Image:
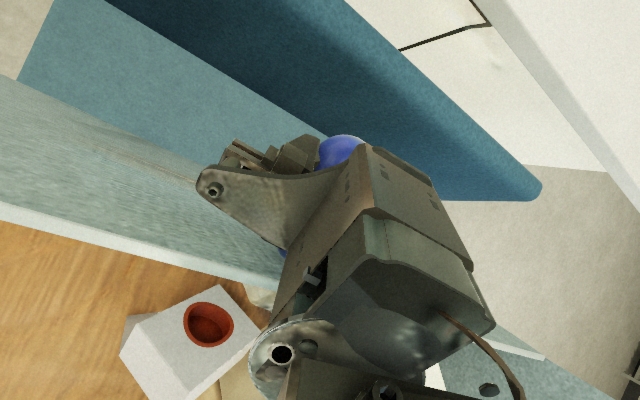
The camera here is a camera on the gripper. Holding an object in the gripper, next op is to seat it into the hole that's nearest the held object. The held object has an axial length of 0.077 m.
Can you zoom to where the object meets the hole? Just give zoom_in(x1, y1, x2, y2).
zoom_in(120, 200, 320, 400)
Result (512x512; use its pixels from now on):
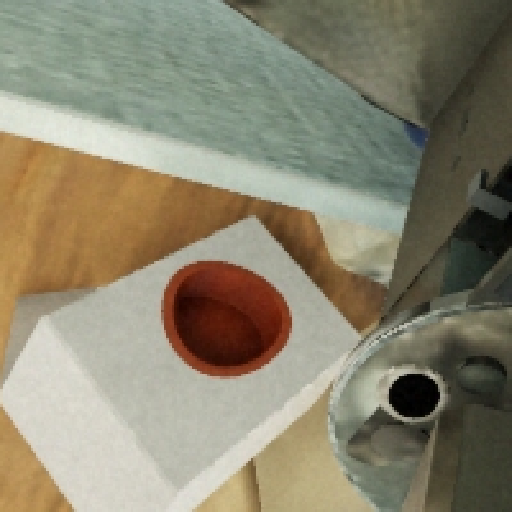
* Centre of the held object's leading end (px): [422, 148]
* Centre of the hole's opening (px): [228, 315]
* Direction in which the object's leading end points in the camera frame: [-0.53, 0.82, 0.23]
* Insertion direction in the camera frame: [-0.55, 0.76, 0.35]
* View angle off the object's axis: 64°
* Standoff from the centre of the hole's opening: 77.5 mm
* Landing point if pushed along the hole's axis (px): [266, 361]
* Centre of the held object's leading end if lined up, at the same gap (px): [375, 100]
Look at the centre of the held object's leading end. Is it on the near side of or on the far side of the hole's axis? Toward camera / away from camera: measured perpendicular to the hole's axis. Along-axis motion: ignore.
Near side
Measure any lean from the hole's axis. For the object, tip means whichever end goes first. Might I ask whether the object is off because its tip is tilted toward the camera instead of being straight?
Yes
